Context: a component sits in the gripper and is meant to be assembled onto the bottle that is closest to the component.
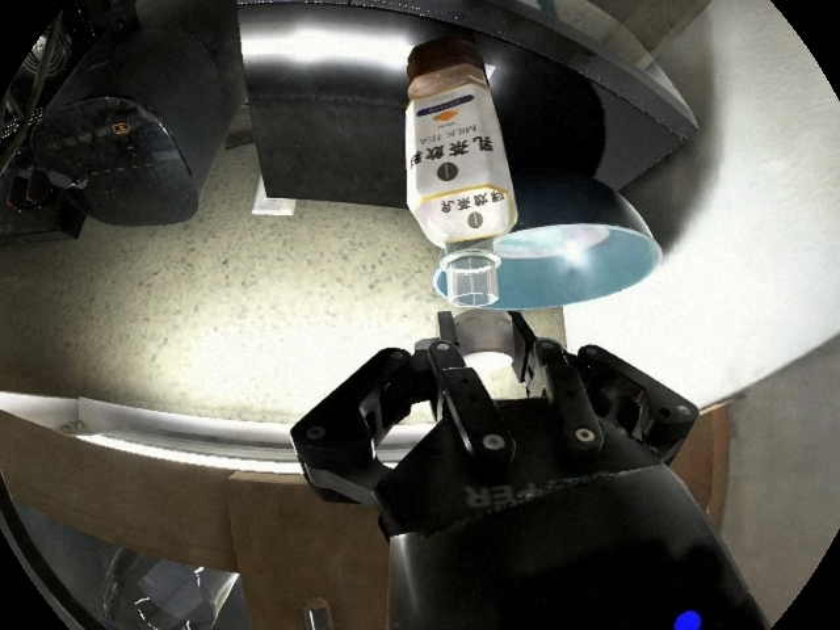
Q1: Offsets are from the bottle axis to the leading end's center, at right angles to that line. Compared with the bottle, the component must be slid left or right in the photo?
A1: Left
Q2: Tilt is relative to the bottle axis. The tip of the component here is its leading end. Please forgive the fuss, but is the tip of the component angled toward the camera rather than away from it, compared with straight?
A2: No
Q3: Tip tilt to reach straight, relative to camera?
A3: 12° toward the camera.
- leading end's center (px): [481, 321]
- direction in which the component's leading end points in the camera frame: [0.01, -0.90, 0.43]
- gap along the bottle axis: 11.5 mm
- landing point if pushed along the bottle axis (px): [479, 300]
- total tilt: 12°
